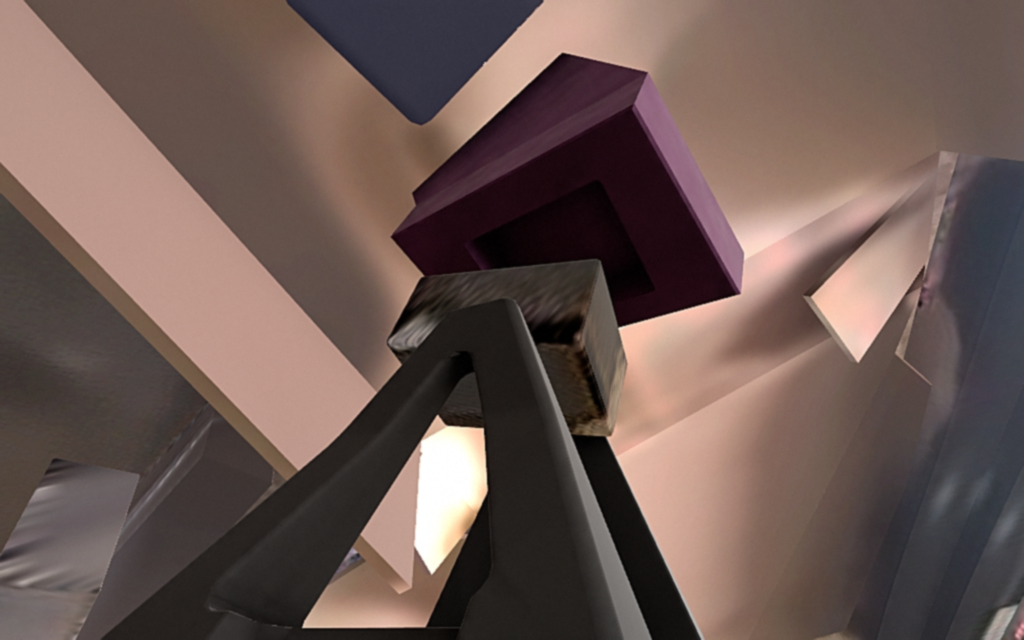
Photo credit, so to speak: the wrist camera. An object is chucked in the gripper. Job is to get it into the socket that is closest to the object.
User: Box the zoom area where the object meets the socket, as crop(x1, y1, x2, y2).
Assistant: crop(380, 0, 810, 430)
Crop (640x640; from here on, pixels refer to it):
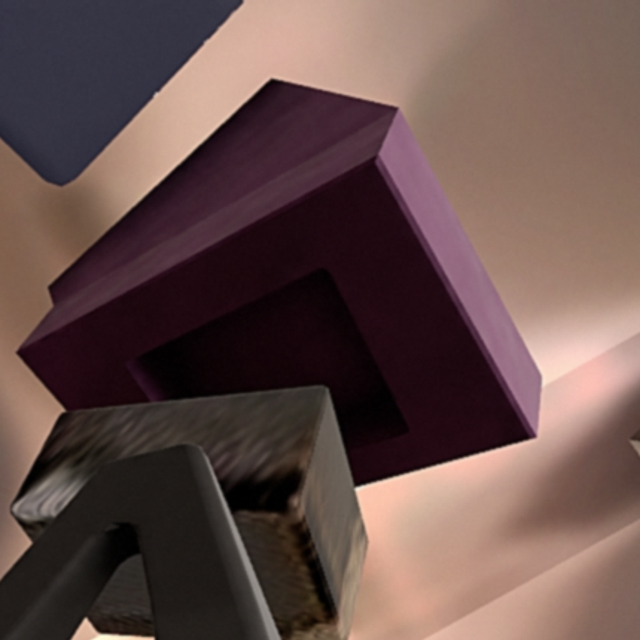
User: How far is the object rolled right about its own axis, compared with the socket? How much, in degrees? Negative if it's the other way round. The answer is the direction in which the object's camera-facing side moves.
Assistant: 16
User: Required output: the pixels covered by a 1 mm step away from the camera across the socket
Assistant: 4.2
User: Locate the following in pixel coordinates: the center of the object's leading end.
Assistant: (217, 473)
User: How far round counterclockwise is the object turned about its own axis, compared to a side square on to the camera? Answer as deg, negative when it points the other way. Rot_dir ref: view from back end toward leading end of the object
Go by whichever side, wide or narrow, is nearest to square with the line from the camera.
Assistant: 36
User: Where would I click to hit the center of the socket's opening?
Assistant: (262, 395)
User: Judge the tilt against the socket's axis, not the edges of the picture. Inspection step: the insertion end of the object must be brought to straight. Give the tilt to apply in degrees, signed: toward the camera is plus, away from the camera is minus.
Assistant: -5°
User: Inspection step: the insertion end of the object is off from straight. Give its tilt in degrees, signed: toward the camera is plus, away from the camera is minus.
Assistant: 5°
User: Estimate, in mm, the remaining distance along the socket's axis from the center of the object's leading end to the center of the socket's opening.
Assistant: 28 mm
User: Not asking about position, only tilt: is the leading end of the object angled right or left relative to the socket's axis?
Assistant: left
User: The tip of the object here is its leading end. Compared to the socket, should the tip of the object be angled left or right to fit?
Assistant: Right.
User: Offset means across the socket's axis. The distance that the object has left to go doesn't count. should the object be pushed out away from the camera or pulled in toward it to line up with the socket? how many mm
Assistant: pushed out away from the camera, 6 mm
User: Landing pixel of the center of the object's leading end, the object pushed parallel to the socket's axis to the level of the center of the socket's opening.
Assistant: (266, 367)
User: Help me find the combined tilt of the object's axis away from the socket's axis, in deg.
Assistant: 6 degrees
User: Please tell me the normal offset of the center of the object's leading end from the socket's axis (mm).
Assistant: 6 mm
